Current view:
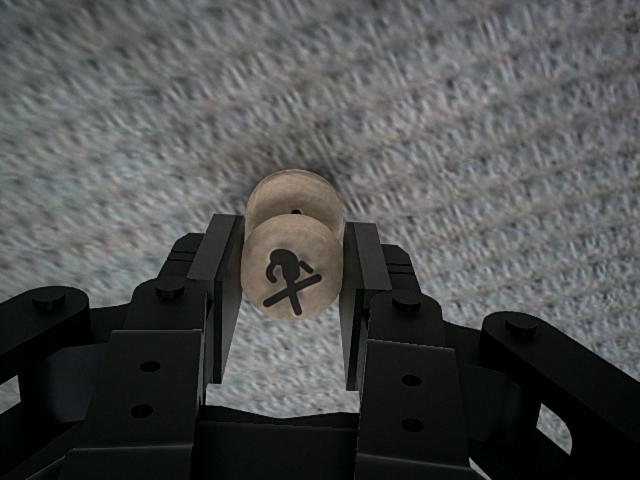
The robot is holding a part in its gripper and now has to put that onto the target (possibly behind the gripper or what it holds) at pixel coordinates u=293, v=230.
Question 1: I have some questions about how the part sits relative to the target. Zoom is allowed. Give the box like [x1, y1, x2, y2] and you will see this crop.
[200, 140, 380, 320]
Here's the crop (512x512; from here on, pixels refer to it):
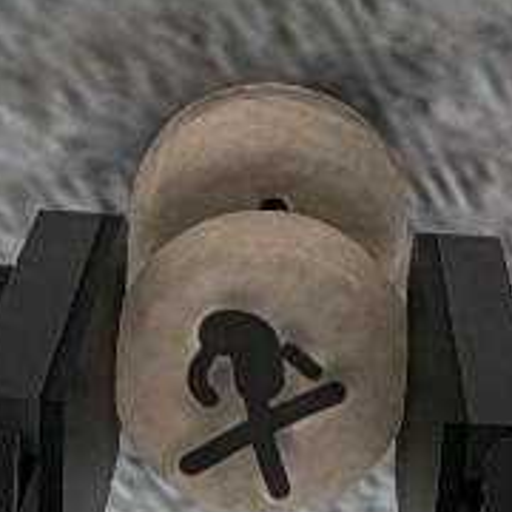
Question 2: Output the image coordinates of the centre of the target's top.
(266, 256)
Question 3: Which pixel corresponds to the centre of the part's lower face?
(264, 336)
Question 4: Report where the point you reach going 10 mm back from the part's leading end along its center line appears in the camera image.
(260, 387)
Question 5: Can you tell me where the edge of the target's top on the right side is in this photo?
(399, 266)
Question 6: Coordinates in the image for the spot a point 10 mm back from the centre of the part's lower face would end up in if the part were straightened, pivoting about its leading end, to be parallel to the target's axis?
(258, 418)
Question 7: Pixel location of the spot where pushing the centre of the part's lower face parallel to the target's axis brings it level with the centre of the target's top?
(270, 259)
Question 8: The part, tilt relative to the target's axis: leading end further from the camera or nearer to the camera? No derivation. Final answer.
Further
